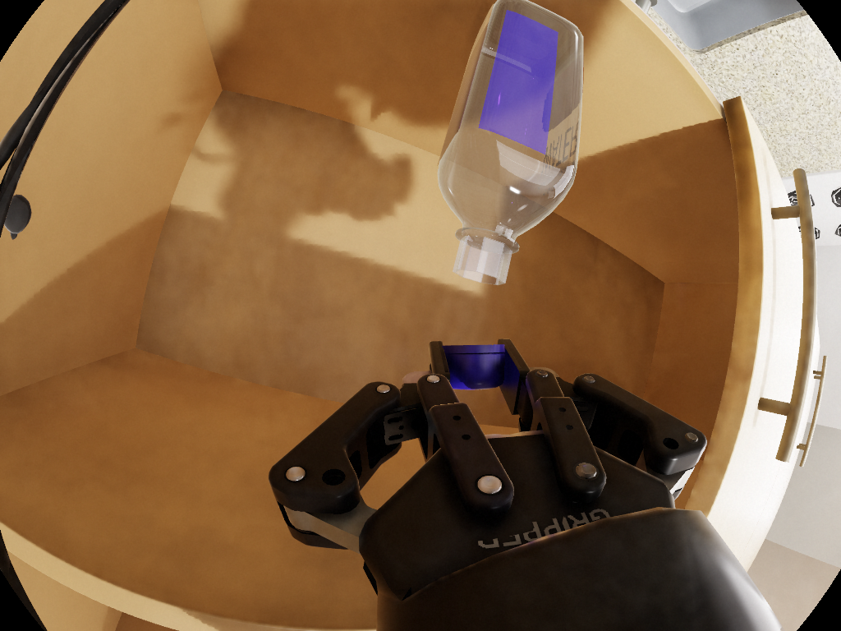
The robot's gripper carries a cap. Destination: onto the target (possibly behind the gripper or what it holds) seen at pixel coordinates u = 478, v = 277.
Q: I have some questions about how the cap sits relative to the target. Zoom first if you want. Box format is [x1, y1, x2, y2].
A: [400, 250, 560, 410]
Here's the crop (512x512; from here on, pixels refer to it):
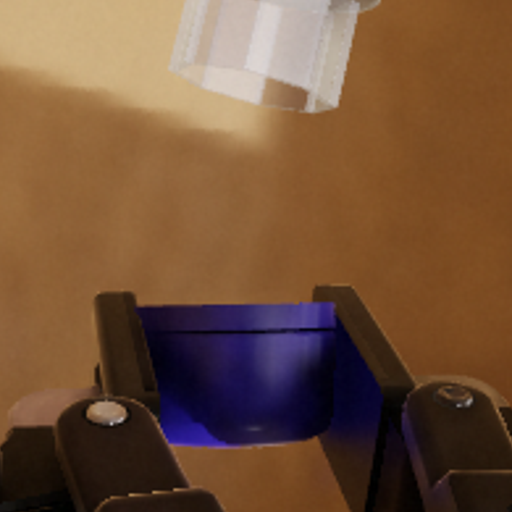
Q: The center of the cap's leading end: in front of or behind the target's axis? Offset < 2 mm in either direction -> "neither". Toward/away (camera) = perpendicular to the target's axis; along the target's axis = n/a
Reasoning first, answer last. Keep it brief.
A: Leading end at [232, 304], target at [251, 88]
Gap along the axis ≈ 31.5 mm
Pushed straight on, it lands at [282, 102]
Its miss has a component of 6.5 px away from the viewer
Scale that way ≈ 1.23 px/mm
Offset = 6.5 / 1.23 = 5.3 mm
=> Behind
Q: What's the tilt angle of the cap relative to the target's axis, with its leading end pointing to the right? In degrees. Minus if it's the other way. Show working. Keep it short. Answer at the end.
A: Leading end at [232, 304]
20 mm back along its center line: [233, 437]
If it were straight, that would be at [198, 433]
The difference has a component of 34.8 px to the right
At about 6.62 px/mm, that's 34.8 / 6.62 = 5.3 mm
Its back end leans asin(5.3 / 20) = 15° that way, so its leading end points to the left
=> -15
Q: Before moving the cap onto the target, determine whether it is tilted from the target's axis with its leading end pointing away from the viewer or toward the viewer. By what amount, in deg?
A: Away, 1°
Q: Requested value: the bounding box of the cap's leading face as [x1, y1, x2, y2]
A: [130, 302, 334, 306]
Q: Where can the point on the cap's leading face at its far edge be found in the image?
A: [231, 305]
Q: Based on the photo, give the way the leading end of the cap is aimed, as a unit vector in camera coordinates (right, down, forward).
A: [-0.01, -1.00, 0.09]
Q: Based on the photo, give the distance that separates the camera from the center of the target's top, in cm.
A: 16.0 cm
